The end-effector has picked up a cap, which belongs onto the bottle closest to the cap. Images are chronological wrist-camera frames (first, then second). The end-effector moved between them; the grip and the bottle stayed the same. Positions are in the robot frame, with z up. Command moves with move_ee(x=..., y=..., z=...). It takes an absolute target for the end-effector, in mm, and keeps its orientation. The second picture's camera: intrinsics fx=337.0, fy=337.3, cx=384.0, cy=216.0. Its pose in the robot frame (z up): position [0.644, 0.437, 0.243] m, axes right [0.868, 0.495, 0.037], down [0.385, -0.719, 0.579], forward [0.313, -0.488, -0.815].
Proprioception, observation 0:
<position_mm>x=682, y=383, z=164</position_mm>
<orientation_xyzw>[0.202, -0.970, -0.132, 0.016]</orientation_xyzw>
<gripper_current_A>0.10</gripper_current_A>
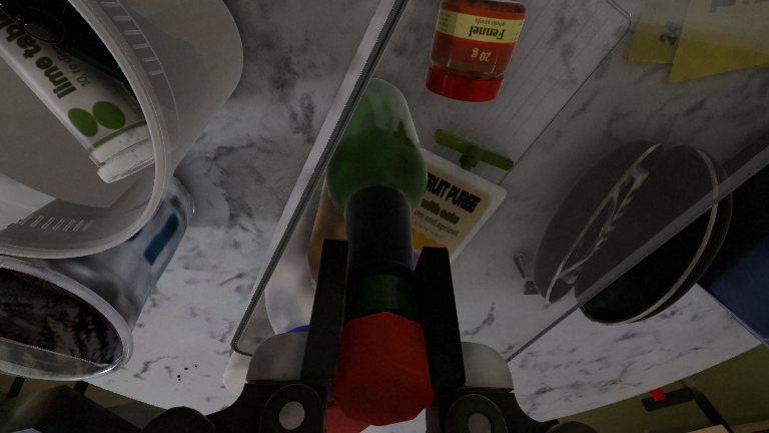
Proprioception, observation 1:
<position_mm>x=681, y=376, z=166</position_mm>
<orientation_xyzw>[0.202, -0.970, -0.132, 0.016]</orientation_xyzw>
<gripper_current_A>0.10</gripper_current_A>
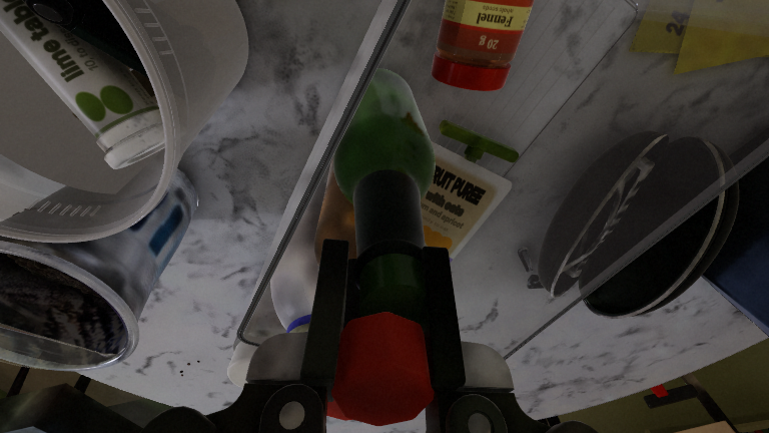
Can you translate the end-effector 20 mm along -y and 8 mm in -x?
move_ee(x=673, y=356, z=166)

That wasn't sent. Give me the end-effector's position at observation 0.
x=682, y=383, z=164

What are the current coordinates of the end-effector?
x=681, y=376, z=166
